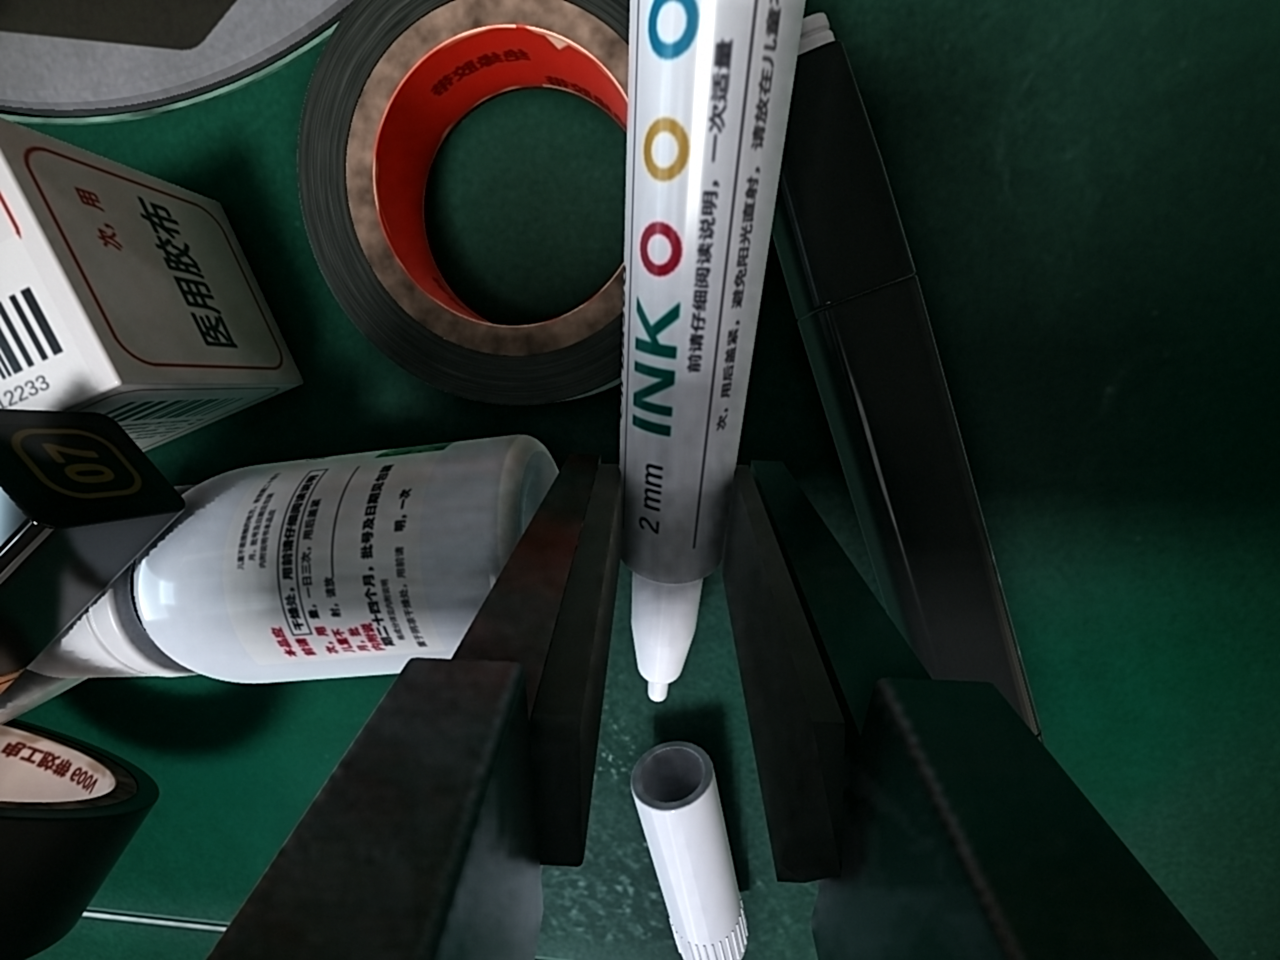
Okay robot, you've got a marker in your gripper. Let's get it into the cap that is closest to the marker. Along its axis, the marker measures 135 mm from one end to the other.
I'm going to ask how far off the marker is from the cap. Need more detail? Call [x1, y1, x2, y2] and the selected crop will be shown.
[480, 560, 790, 870]
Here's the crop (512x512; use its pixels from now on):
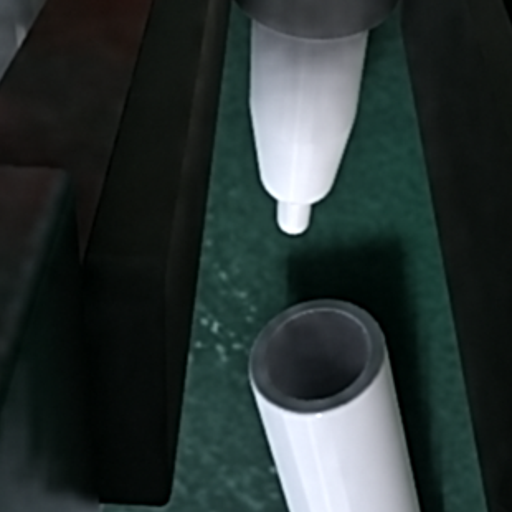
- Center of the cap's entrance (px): (316, 352)
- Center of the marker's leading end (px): (292, 227)
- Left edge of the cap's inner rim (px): (264, 367)
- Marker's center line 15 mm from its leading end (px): (301, 125)
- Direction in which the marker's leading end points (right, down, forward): [-0.04, 0.85, 0.52]
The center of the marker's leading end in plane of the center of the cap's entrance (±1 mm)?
No
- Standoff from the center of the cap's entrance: 14 mm
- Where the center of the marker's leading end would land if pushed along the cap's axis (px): (317, 328)
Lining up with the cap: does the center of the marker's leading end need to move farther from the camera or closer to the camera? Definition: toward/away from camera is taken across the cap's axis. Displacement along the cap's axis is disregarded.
Closer
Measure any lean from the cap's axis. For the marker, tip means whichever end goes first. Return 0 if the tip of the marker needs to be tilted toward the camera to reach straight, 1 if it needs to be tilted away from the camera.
0
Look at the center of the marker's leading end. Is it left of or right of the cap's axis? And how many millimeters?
1 mm right
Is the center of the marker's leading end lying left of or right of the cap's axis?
Right
